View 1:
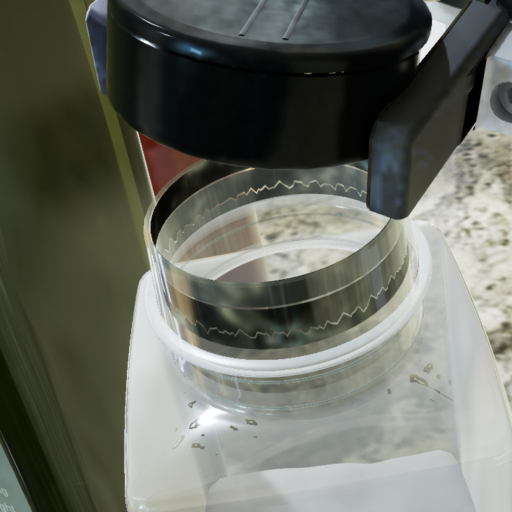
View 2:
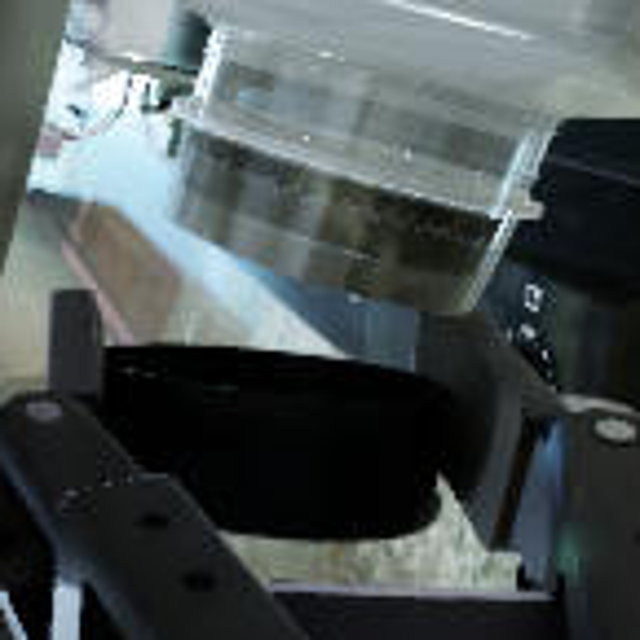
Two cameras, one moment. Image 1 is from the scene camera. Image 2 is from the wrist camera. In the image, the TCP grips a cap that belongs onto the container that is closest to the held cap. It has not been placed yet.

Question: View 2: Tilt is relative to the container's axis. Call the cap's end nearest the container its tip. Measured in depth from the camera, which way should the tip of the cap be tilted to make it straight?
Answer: Toward the camera

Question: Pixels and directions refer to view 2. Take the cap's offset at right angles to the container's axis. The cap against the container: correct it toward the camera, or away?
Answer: away

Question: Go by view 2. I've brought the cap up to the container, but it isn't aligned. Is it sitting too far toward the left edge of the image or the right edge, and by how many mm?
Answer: The left edge, 2 mm

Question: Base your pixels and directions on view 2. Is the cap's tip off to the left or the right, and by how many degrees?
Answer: The left, 12.7°

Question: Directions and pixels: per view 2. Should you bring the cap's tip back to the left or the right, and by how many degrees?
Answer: The right, 12.7°
